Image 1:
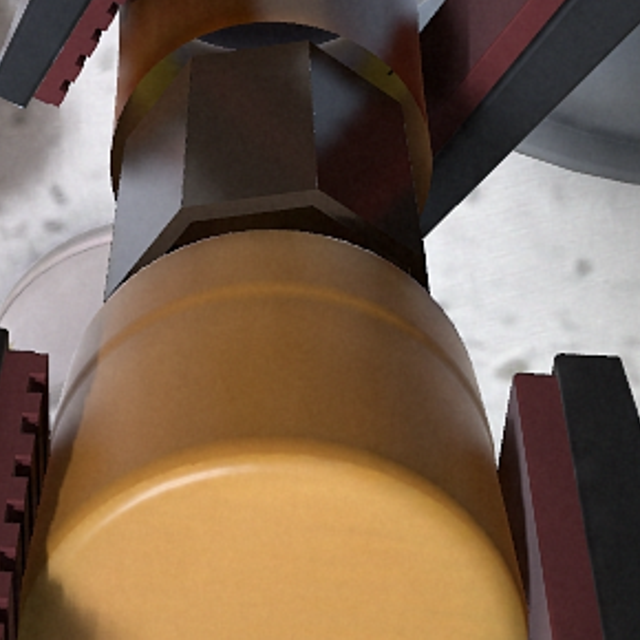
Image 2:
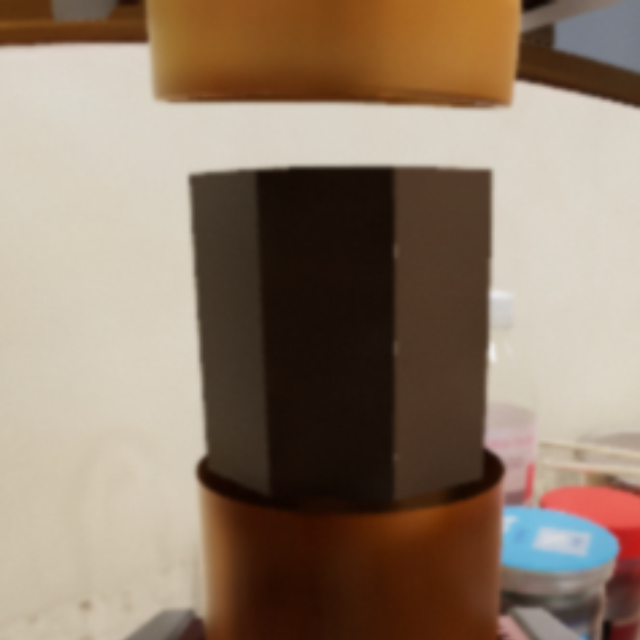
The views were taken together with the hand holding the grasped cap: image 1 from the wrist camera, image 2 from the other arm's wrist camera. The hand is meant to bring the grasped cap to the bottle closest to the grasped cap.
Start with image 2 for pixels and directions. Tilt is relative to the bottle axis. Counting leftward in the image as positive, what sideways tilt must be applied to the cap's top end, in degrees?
2°

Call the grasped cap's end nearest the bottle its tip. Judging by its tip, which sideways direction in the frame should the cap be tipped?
Right

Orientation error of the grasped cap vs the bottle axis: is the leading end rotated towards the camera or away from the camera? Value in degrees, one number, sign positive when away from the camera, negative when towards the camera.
4

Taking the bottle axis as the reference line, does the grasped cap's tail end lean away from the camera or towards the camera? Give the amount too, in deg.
towards, 4 degrees

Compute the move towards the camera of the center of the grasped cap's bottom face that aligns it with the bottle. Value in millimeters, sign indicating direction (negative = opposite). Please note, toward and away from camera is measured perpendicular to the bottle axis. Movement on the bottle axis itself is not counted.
2.3

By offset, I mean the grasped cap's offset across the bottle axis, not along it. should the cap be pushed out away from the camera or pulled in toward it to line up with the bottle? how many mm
pulled in toward the camera, 2.3 mm
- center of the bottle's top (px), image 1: [273, 339]
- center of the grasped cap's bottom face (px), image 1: [271, 414]
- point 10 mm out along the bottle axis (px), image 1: [274, 410]
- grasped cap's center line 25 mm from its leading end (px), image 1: [271, 607]
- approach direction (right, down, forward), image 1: [-0.01, -0.47, 0.88]
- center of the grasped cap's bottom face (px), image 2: [332, 99]
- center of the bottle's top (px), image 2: [345, 166]
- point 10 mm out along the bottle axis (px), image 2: [343, 65]
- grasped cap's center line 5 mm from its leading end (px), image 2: [333, 49]
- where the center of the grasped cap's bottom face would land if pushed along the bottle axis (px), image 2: [334, 167]
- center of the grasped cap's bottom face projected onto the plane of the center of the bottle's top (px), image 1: [270, 365]
